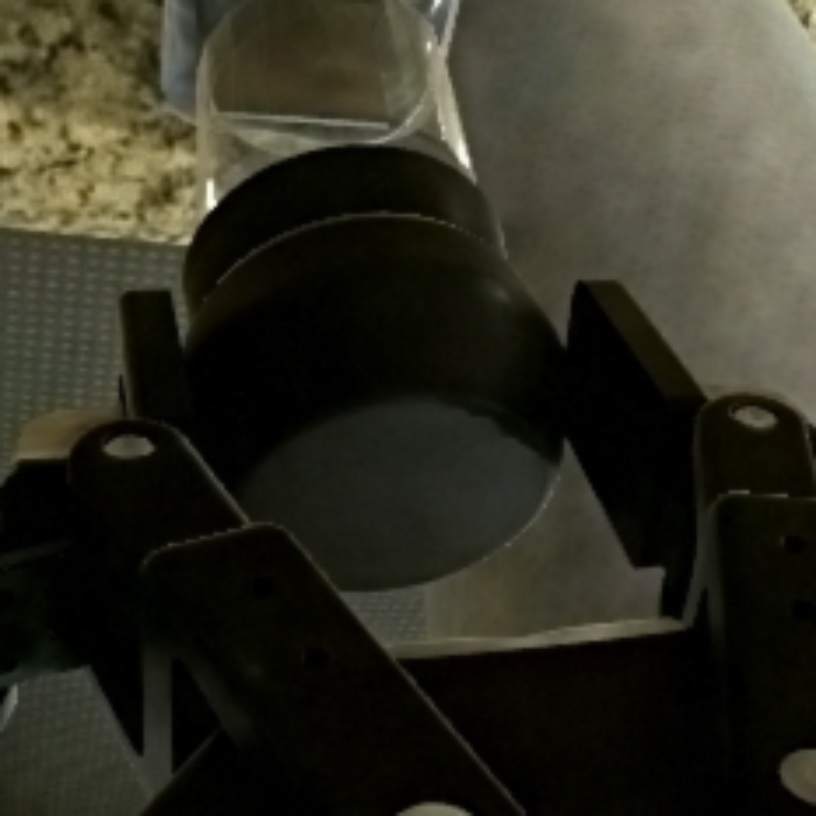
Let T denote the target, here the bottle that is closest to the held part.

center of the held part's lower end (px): [344, 273]
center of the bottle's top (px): [340, 232]
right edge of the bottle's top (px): [479, 215]
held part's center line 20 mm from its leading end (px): [365, 372]
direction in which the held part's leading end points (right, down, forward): [-0.04, -0.63, 0.77]
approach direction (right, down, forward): [0.02, -0.66, 0.75]
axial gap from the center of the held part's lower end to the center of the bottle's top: 11 mm
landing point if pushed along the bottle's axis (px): [338, 222]
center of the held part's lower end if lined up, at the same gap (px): [346, 283]
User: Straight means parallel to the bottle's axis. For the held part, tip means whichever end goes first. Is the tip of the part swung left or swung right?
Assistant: It's swung left.
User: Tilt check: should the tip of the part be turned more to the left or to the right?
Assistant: right
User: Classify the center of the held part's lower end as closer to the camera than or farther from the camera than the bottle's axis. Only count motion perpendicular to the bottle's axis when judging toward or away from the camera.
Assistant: closer
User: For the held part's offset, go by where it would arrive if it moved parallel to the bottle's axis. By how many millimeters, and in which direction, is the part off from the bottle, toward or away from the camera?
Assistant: 2 mm toward the camera
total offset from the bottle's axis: 2 mm
